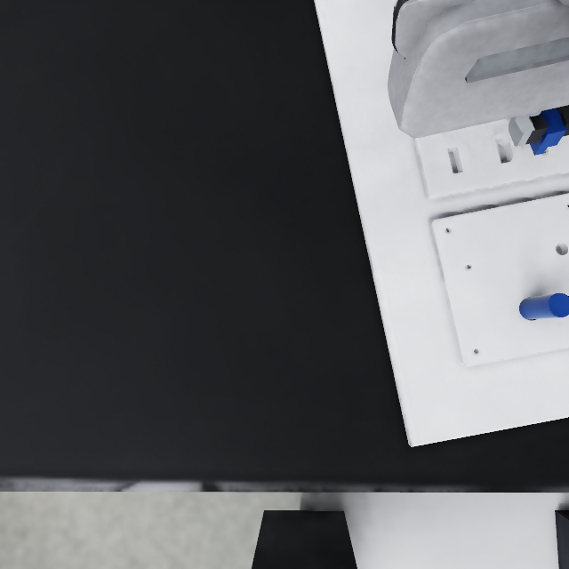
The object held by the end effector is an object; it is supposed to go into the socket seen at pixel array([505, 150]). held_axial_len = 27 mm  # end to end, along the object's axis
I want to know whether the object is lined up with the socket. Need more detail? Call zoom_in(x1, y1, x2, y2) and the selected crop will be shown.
zoom_in(459, 90, 569, 200)
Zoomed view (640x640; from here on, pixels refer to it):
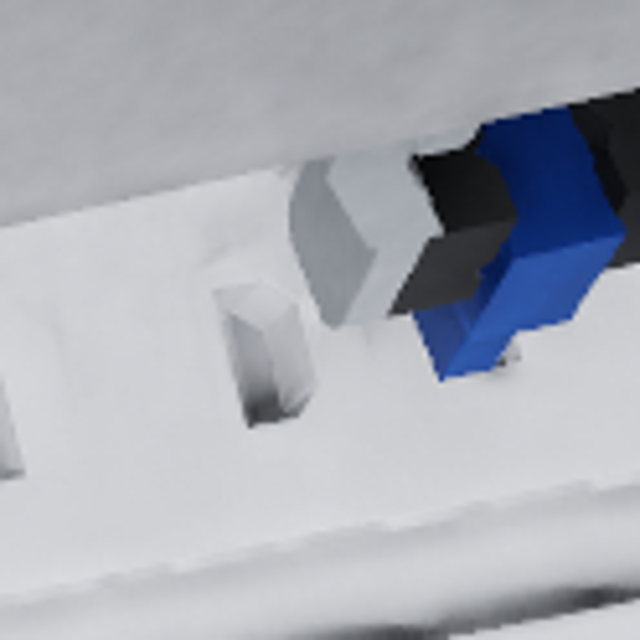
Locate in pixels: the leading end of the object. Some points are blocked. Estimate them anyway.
(450, 313)
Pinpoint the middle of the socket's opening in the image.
(269, 350)
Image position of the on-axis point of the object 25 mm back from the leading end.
(529, 176)
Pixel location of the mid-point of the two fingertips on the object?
(483, 248)
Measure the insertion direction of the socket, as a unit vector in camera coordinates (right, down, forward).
[0.04, 0.10, 0.99]
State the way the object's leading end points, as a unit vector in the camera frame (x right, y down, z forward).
[0.14, 0.32, 0.94]
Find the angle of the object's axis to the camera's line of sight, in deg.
38 degrees
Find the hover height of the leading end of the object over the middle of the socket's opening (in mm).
34.9 mm
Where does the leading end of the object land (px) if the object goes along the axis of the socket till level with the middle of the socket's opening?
(320, 419)
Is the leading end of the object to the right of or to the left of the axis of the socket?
Right
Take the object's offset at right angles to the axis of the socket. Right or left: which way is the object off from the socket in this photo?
It's off to the right.
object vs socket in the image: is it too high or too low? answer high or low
low
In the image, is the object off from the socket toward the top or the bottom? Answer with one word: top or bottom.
bottom
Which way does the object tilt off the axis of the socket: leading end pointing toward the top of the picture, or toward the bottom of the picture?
Down
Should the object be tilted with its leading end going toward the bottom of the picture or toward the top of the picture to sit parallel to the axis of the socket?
Up
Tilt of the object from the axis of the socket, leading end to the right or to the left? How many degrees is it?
Right, 6 degrees
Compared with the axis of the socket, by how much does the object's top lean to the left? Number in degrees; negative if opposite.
6
